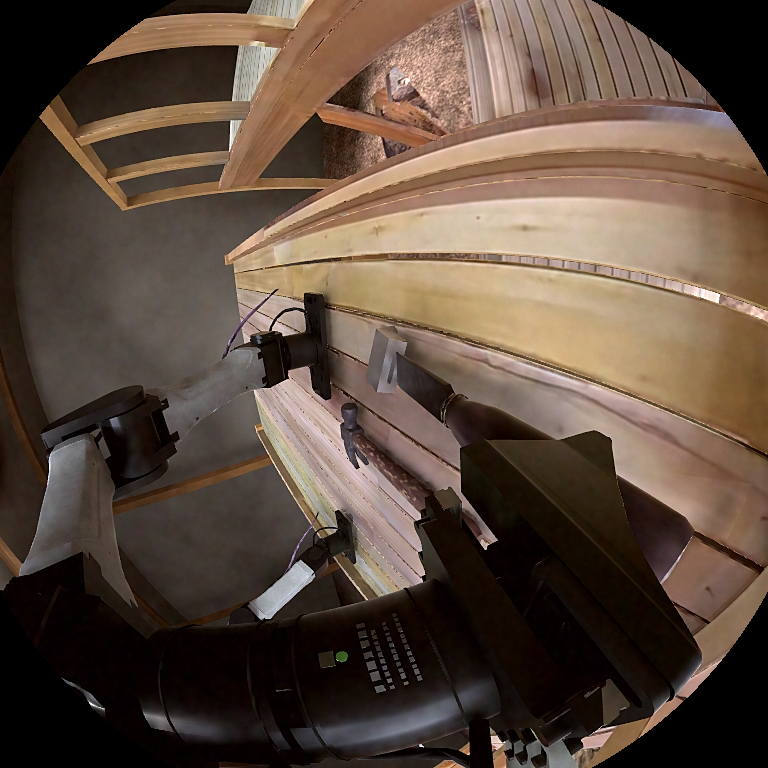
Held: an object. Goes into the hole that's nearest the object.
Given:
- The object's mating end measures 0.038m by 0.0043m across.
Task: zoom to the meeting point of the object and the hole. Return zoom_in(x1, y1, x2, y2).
zoom_in(340, 310, 480, 450)
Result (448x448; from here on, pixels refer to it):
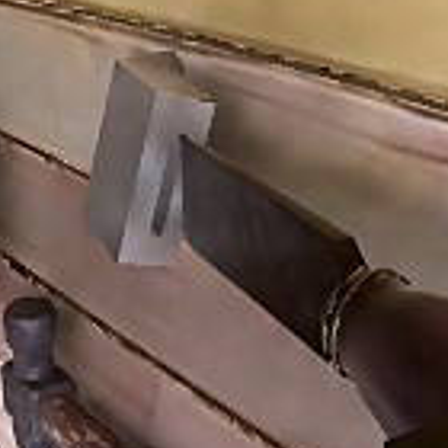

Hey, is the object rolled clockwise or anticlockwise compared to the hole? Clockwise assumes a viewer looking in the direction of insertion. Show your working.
Across its leading end, its midline runs from (180,134) to (184,238)
Matched to the hole, that would run from (193,134) to (171,239)
So it's rolled about 15° anticlockwise
=> anticlockwise

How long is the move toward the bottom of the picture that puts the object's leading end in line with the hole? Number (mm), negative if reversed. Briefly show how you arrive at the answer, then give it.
Leading end at (182,187), hole at (167,186)
Gap along the axis ≈ 3.4 mm
Pushed straight in, it lands at (179,184)
Its miss has a component of 0.7 px toward the top of the picture
Scale that way ≈ 2.73 px/mm
Offset = 0.7 / 2.73 = 0.3 mm
=> 0.3

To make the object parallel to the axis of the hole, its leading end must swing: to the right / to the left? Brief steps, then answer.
Leading end at (182,187)
50 mm back along its center line: (245,232)
If it were straight, that would be at (239,244)
The difference has a component of 5.4 px to the right
At about 3.14 px/mm, that's 5.4 / 3.14 = 1.7 mm
Its back end leans asin(1.7 / 50) = 2° that way, so its leading end points to the left
=> right

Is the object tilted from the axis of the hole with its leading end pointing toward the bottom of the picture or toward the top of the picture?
down

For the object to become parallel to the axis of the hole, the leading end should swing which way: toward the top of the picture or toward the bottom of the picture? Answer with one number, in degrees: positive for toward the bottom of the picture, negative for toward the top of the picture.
-4
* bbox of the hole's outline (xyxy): [148, 131, 187, 238]
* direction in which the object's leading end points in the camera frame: [-0.33, -0.31, 0.89]
